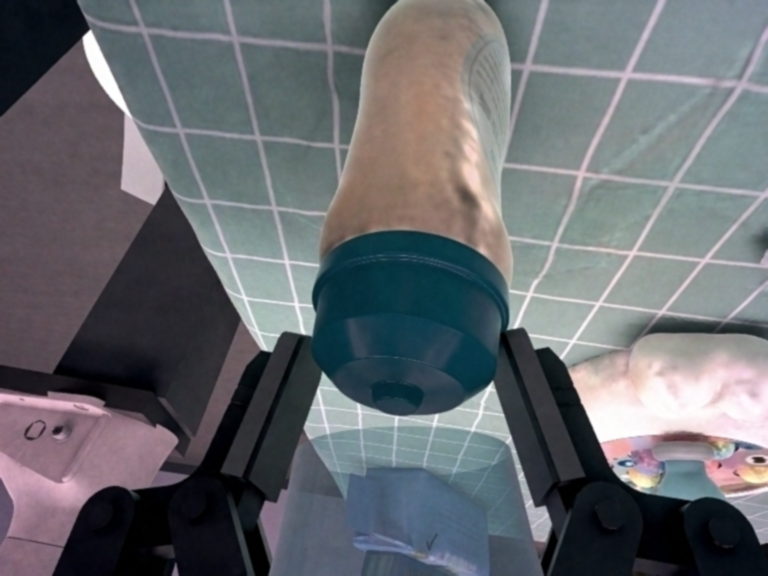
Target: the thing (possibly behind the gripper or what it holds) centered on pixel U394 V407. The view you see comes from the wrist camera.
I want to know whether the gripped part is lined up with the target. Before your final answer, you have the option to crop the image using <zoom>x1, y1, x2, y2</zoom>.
<zoom>250, 266, 560, 576</zoom>
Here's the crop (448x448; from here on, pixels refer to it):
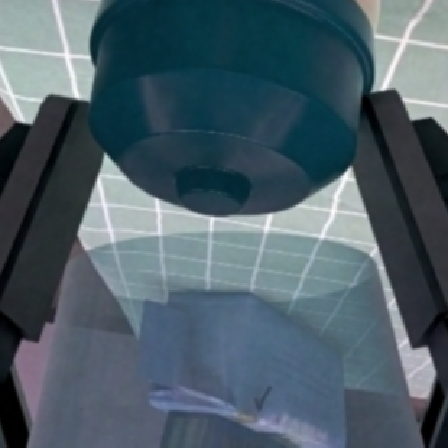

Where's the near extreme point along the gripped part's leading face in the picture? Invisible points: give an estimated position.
(231, 231)

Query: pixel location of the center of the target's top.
(209, 204)

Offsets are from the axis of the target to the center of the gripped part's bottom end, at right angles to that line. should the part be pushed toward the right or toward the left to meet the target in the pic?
toward the left

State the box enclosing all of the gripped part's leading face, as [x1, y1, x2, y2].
[65, 231, 378, 304]

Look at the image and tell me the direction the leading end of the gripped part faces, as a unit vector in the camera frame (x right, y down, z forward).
[0.00, -0.85, 0.52]

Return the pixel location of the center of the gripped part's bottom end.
(220, 274)

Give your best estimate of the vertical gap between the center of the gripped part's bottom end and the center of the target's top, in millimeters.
7.2

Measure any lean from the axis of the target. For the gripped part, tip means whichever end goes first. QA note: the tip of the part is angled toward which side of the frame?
Left

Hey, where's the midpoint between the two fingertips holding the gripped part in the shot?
(220, 113)

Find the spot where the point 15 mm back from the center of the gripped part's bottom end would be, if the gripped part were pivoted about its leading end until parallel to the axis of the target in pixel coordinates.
(206, 379)

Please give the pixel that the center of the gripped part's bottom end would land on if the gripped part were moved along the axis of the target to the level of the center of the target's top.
(226, 229)

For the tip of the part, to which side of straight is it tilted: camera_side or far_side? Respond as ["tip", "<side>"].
["tip", "camera_side"]

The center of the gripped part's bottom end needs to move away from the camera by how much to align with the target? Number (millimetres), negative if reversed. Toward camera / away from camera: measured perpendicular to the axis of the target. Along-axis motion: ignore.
-9.3

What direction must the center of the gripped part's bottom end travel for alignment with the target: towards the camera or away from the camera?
towards

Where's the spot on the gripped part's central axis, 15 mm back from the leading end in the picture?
(222, 381)
